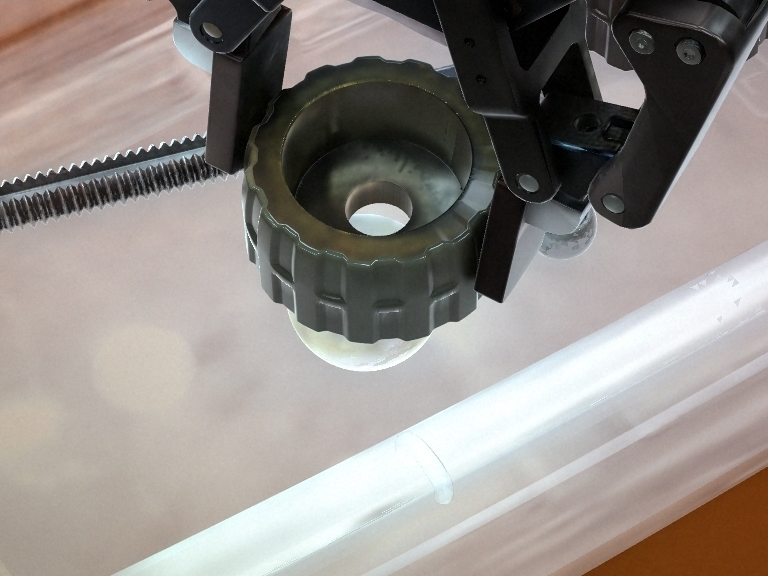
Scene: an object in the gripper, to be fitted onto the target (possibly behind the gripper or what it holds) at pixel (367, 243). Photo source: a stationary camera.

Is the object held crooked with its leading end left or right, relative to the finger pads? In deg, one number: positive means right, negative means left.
4
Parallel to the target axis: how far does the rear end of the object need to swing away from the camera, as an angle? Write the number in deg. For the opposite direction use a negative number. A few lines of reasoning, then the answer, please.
If it were straight, the object would be seen about 40° from end-on
It's seen about 34° from end-on
Its rear end leans 40 - 34 = 6° toward the camera, so its leading end points away from the camera
=> 6
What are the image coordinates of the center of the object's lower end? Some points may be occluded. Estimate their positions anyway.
(379, 232)
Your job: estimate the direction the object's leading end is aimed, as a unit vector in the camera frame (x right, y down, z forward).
[0.02, 0.54, 0.84]
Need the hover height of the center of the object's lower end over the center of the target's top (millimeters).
3.2 mm
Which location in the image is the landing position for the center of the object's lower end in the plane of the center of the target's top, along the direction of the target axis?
(379, 241)
